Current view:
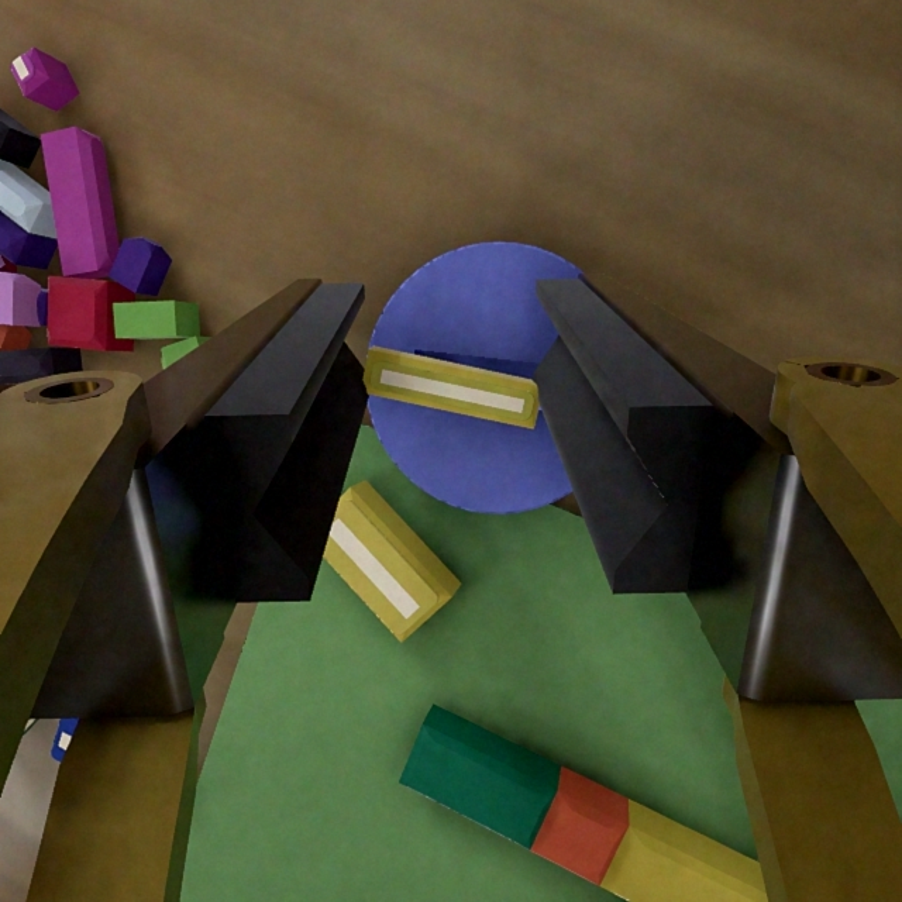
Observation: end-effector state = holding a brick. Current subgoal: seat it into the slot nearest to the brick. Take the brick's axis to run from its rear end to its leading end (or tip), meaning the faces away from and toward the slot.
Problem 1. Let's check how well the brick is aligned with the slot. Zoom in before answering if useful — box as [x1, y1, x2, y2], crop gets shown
[210, 180, 680, 650]
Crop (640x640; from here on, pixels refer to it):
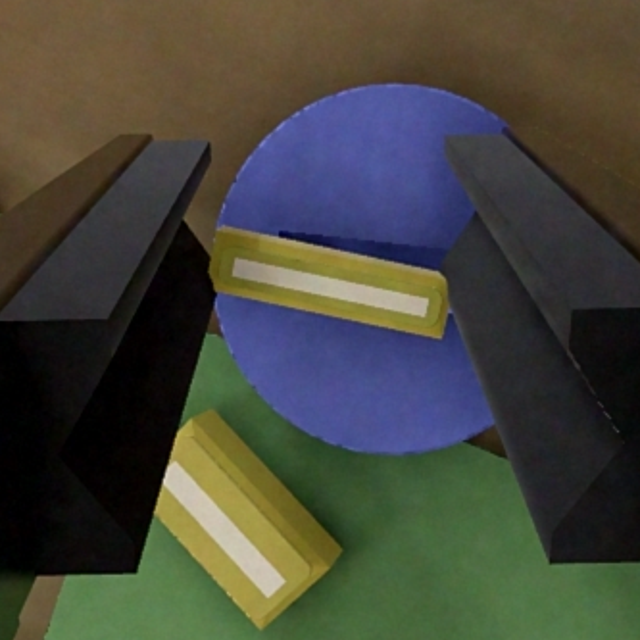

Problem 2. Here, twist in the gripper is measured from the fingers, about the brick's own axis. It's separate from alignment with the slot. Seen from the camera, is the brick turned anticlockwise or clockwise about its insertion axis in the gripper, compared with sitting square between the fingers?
Clockwise

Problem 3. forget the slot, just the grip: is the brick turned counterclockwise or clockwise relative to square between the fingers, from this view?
clockwise

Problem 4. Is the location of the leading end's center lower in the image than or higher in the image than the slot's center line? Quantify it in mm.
lower, 0.4 mm

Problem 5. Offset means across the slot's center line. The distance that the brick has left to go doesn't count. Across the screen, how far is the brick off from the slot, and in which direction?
7.0 mm to the left

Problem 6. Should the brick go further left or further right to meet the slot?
right

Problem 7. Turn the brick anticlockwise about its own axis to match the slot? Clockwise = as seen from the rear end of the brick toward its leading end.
yes

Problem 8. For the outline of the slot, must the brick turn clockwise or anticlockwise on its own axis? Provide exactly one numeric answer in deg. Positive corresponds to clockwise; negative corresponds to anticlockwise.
-6

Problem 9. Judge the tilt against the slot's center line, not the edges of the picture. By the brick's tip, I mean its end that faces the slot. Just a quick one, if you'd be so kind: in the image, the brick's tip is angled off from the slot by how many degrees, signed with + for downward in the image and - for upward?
-5°

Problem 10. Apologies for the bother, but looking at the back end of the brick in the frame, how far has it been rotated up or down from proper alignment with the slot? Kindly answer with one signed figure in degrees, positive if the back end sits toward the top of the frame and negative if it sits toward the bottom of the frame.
-5°

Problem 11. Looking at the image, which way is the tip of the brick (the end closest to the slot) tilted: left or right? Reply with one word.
left

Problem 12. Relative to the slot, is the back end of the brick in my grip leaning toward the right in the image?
Yes
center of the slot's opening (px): (385, 273)
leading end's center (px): (329, 277)
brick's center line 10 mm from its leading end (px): (330, 285)
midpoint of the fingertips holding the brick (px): (328, 213)
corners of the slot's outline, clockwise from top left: (279, 230), (504, 255), (496, 319), (273, 291)
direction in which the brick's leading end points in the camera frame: [-0.02, -0.21, 0.98]
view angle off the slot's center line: 10°

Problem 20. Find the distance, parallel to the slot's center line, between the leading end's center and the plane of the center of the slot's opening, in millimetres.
Unclear from nearly end-on: roughly 0 to 12 mm. A side view would help.
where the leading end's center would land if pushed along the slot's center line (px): (338, 275)
